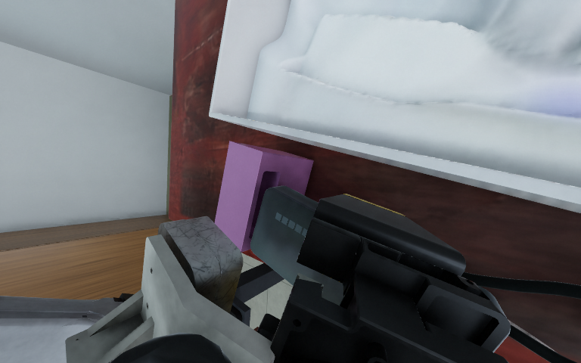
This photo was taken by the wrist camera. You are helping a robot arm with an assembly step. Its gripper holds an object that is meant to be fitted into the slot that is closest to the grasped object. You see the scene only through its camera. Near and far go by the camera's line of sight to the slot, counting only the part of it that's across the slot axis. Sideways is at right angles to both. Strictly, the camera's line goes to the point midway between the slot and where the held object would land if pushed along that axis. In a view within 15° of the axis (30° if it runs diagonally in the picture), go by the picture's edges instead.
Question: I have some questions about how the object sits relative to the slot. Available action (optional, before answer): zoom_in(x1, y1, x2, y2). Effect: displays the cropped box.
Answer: zoom_in(190, 130, 340, 280)
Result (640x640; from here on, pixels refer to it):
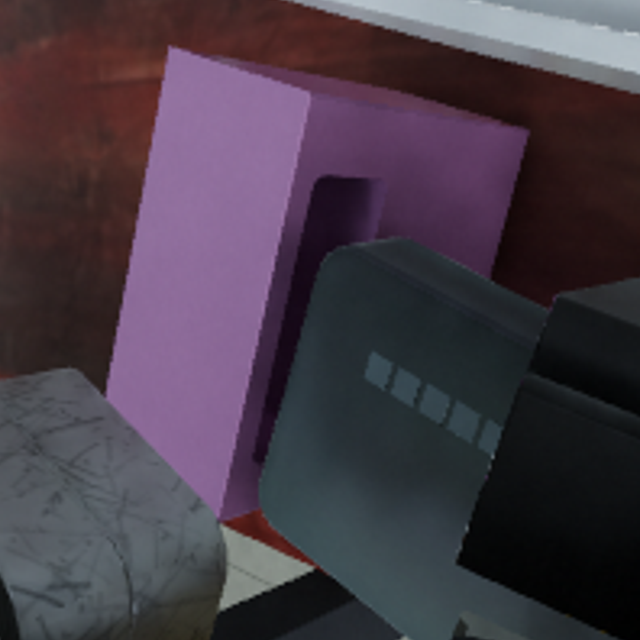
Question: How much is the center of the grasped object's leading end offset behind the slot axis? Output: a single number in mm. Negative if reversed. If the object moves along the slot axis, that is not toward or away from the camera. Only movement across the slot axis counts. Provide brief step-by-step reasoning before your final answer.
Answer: Leading end at [317, 368], slot at [320, 321]
Gap along the axis ≈ 7.2 mm
Pushed straight in, it lands at [297, 355]
Its miss has a component of 2.2 px toward the viewer
Scale that way ≈ 2.77 px/mm
Offset = 2.2 / 2.77 = 0.8 mm
Answer: -0.8
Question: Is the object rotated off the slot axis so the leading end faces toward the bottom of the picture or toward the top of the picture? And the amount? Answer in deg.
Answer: Up, 1 degree
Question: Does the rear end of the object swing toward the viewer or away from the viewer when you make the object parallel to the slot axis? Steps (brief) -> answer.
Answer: Leading end at [317, 368]
30 mm back along its center line: [419, 435]
If it were straight, that would be at [412, 427]
The difference has a component of 11.5 px away from the viewer
At about 2.5 px/mm, that's 11.5 / 2.5 = 4.6 mm
Its rear end leans asin(4.6 / 30) = 9° that way, so its leading end points toward the viewer
Answer: Toward
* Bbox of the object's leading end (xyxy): [250, 239, 383, 497]
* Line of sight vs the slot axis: 49 degrees
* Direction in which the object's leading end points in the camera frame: [-0.79, -0.39, 0.48]
